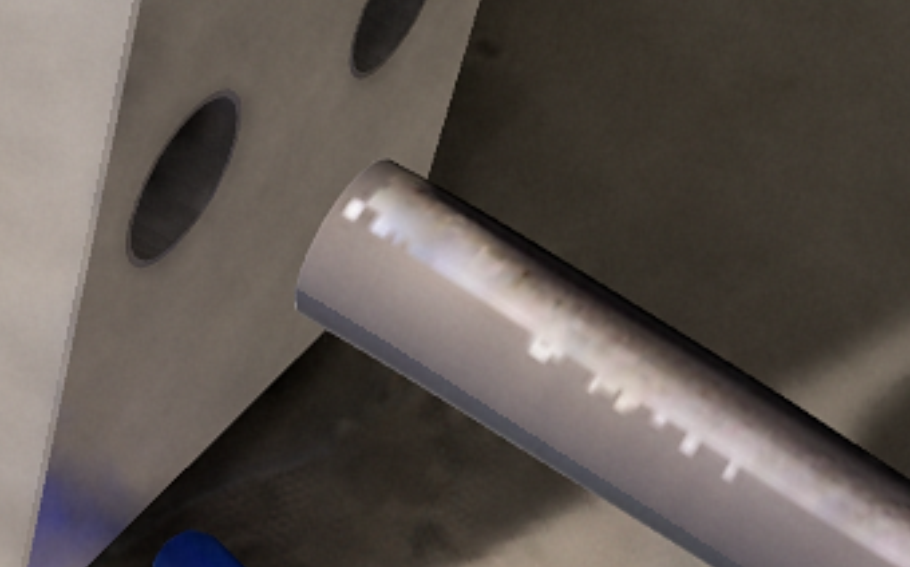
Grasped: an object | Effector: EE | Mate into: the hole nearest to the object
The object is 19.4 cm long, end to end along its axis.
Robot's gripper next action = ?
Tilt the object's rear end 3 degrees up in the image and 2 degrees towards the camera, pivoting on its leading end. Shift the object 2.5 mm down in the image and 1.2 mm away from the camera. Then guide it straight in.
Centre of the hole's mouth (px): x=184, y=180
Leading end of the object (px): x=339, y=233
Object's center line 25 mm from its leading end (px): x=554, y=363
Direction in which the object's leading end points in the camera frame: [-0.83, -0.51, 0.21]
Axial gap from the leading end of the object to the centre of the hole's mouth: 17.3 mm
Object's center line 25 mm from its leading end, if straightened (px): x=560, y=350
